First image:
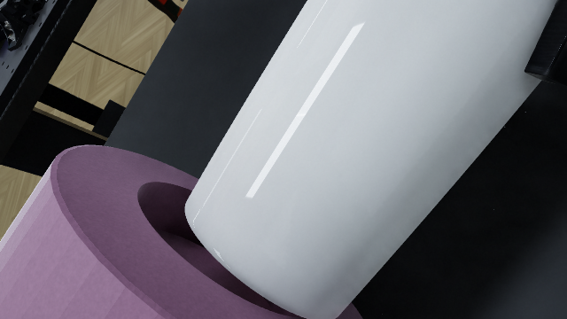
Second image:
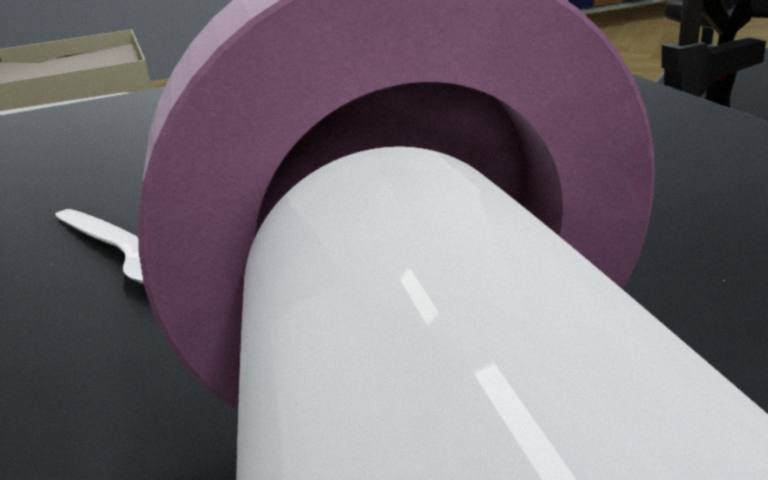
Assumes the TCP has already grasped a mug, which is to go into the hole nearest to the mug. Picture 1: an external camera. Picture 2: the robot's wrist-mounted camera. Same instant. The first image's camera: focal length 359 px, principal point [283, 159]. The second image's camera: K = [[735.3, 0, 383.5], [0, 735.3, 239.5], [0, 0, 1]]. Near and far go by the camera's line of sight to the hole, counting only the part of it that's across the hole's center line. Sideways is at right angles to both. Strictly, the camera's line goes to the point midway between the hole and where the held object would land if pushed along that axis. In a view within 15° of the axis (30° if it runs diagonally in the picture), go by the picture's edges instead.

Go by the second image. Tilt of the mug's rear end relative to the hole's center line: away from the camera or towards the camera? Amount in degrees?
0 deg

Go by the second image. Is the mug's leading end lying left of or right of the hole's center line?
Left

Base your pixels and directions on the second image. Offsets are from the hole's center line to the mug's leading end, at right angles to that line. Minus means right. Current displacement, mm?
10.8 mm

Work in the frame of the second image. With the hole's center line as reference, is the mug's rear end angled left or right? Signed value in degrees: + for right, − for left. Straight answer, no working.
-1

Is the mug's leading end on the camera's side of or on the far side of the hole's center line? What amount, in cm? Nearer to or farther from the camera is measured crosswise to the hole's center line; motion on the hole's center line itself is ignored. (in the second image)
0.42 cm to the far side

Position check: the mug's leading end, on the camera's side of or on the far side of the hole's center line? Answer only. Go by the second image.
Far side
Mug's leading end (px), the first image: [261, 255]
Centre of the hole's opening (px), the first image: [233, 241]
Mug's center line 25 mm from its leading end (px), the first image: [300, 201]
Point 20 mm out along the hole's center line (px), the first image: [264, 197]
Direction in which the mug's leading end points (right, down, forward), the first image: [-0.58, 0.81, 0.04]
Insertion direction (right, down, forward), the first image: [-0.57, 0.82, 0.04]
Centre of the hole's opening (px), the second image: [415, 240]
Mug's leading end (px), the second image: [385, 277]
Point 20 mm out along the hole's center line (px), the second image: [440, 280]
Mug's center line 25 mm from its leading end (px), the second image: [412, 334]
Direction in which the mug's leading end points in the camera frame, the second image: [-0.22, -0.45, 0.86]
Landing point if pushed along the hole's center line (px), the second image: [384, 274]
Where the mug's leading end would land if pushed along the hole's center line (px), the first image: [259, 258]

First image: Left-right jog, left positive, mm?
11.6 mm
